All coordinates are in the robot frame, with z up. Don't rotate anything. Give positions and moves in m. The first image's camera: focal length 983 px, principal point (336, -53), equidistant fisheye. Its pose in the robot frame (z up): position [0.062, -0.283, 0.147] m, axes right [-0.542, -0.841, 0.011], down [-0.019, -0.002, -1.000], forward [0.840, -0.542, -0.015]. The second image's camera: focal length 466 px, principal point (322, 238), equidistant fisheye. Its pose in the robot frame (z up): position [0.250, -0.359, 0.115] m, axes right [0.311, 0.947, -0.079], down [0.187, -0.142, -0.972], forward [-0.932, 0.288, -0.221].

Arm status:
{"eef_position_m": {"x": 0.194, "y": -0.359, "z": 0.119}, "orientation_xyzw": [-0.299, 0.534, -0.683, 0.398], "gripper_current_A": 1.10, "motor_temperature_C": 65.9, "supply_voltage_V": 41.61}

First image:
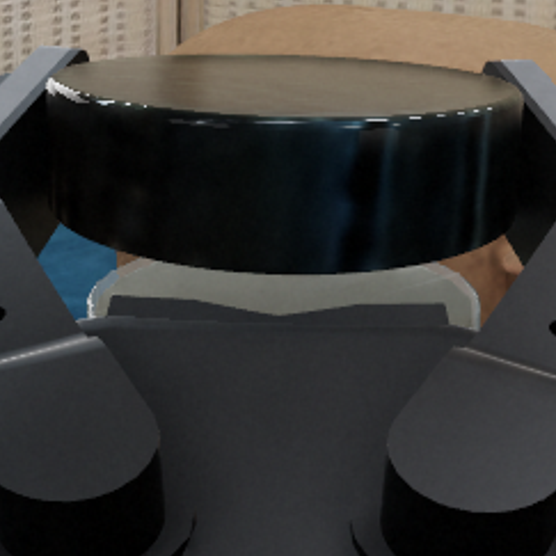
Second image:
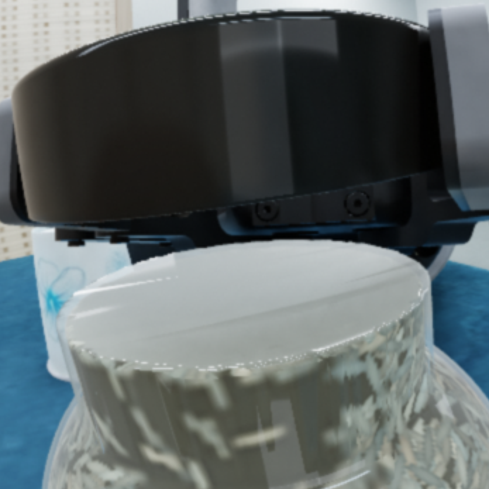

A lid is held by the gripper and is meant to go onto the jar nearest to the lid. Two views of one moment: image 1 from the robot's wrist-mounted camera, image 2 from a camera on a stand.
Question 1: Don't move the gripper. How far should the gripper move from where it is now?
{"x": 0.000, "y": 0.000, "z": 0.000}
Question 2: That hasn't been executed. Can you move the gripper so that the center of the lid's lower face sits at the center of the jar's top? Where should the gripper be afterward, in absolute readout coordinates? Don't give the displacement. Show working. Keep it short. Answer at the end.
Now at {"x": 0.194, "y": -0.359, "z": 0.119}
Move by {"x": 0.004, "y": -0.002, "z": -0.016}
x: 0.194 + 0.004 = 0.198
y: -0.359 - 0.002 = -0.361
z: 0.119 - 0.016 = 0.103
So: {"x": 0.198, "y": -0.361, "z": 0.103}
